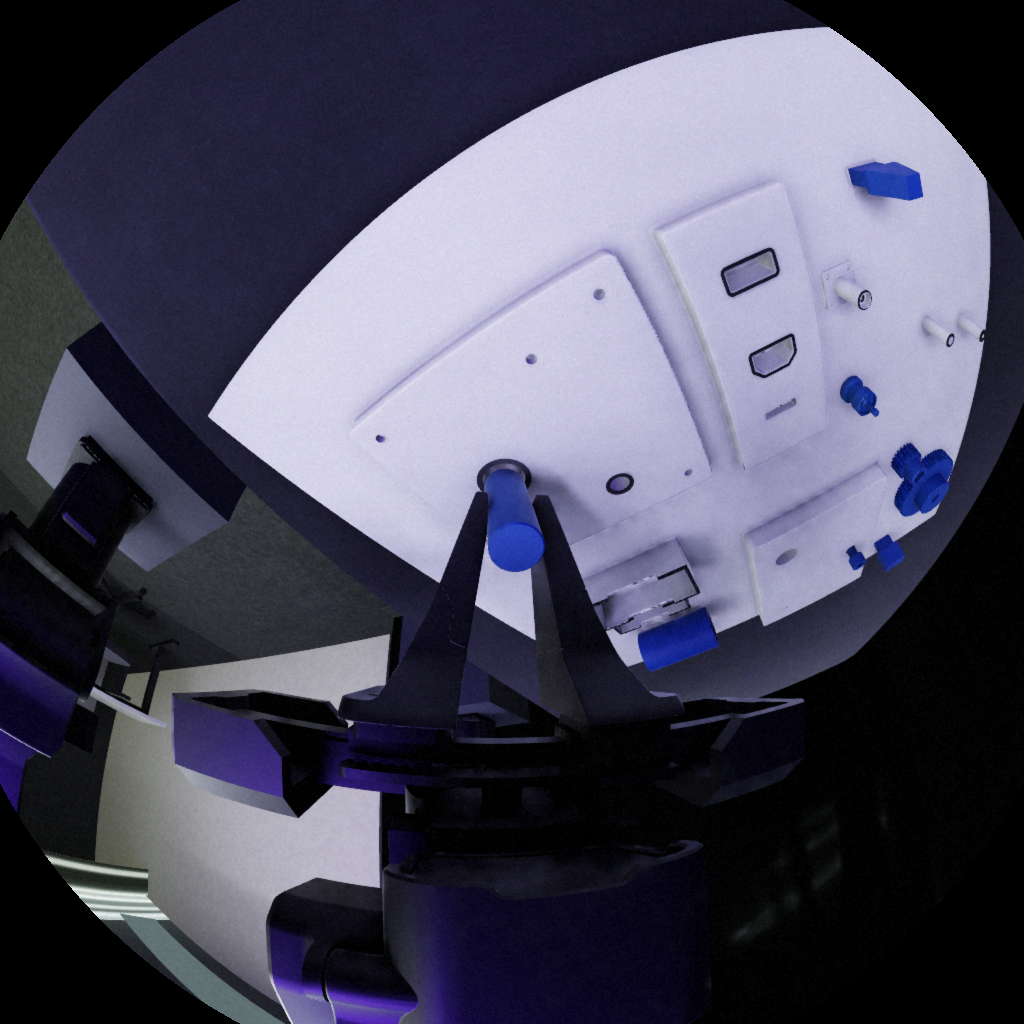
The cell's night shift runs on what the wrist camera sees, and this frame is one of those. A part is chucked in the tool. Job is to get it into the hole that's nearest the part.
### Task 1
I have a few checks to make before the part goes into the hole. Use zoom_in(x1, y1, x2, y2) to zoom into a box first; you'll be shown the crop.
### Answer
zoom_in(380, 410, 620, 650)
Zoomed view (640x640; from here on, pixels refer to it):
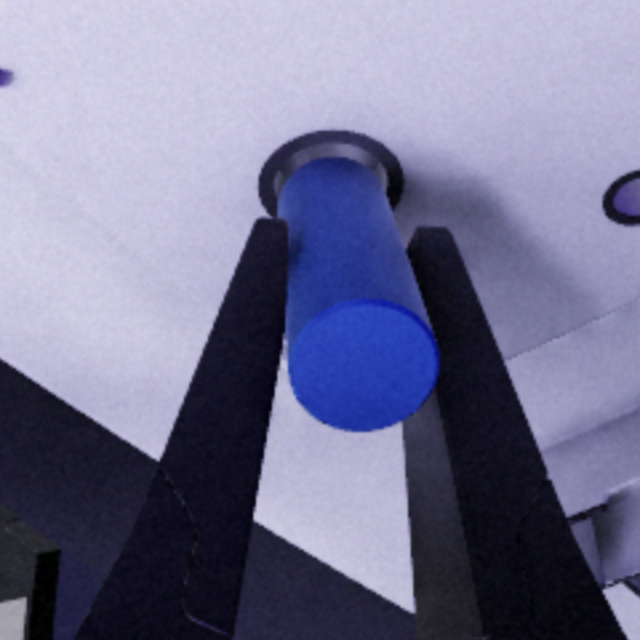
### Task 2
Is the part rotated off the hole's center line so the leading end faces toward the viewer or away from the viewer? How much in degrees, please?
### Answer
23° away
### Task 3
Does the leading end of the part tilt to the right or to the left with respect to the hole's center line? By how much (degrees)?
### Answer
3° left
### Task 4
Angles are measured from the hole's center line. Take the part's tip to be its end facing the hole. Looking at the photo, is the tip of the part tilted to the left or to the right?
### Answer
To the left.
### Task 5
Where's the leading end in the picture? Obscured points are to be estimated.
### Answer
[332, 207]
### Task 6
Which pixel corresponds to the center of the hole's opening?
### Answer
[331, 186]
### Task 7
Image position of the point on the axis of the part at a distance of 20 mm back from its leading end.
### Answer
[343, 260]
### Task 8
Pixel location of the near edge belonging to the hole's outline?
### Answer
[327, 142]
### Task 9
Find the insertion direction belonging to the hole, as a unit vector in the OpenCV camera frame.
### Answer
[-0.06, -0.73, 0.68]
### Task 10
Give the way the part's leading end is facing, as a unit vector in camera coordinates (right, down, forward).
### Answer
[-0.09, -0.40, 0.91]
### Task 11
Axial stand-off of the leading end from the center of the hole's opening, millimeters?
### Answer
4 mm
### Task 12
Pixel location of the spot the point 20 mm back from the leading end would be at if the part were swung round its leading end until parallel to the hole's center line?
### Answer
[340, 310]
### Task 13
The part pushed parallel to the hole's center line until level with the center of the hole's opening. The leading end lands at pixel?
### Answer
[331, 187]
